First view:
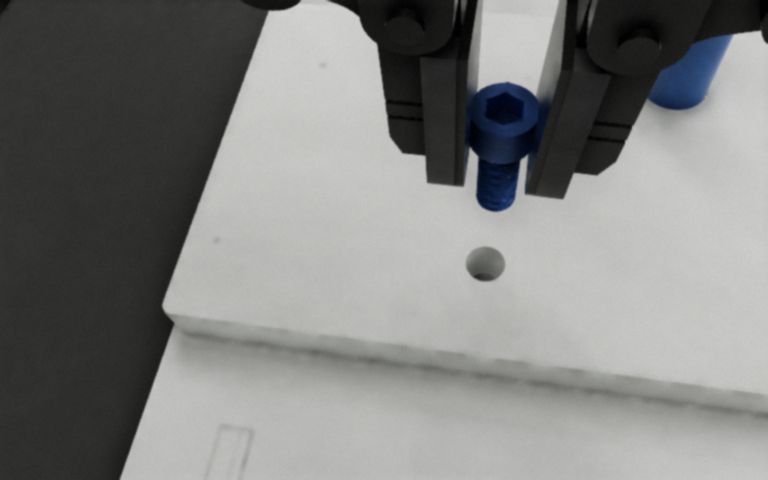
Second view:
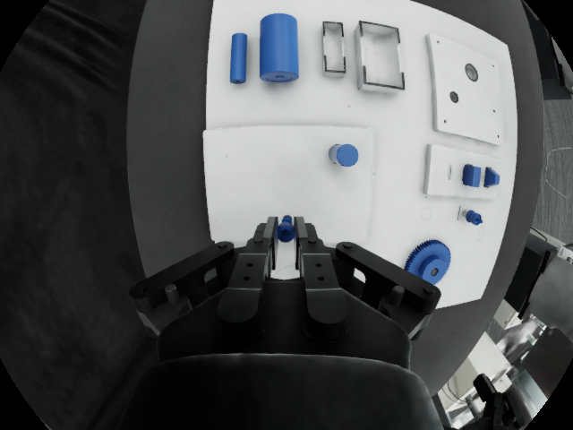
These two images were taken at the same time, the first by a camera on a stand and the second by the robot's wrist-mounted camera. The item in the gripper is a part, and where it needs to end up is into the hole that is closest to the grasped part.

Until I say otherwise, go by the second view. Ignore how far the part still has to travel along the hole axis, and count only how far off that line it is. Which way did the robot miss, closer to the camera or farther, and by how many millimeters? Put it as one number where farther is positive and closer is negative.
-6 mm
